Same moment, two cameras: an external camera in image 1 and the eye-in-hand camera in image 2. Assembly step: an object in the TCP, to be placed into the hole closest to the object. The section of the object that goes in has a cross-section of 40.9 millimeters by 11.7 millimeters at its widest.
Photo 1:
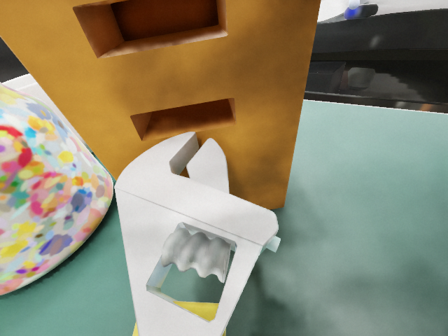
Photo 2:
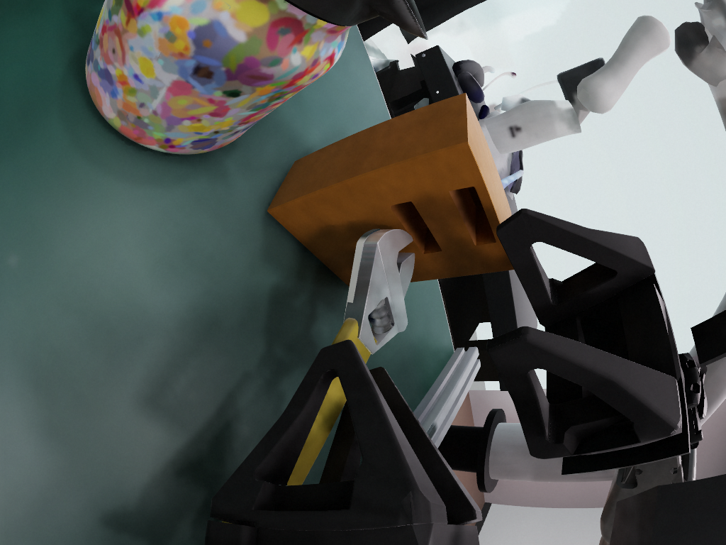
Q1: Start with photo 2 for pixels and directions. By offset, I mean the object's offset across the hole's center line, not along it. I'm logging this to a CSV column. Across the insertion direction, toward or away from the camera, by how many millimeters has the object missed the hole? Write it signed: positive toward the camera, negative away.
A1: -4.4

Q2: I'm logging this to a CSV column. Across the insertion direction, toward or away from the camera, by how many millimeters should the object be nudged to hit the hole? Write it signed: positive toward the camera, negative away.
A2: 4.4

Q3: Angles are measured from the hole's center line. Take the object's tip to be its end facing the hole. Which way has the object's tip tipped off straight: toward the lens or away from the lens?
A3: Away from the lens, by 3.4°.

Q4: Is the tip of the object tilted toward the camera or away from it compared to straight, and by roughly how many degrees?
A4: Away from the camera, 3.4°

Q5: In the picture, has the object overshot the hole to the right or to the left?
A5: It has overshot to the left.

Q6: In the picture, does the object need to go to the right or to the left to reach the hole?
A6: It needs to go to the right.

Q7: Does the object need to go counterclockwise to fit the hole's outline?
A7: Yes

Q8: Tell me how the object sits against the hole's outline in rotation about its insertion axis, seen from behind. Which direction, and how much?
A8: Clockwise, 4.1 degrees

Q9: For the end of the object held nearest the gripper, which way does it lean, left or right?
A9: left

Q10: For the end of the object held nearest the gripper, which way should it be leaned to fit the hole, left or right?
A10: right

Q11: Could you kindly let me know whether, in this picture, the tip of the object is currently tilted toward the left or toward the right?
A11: The tip is tilted toward the right.
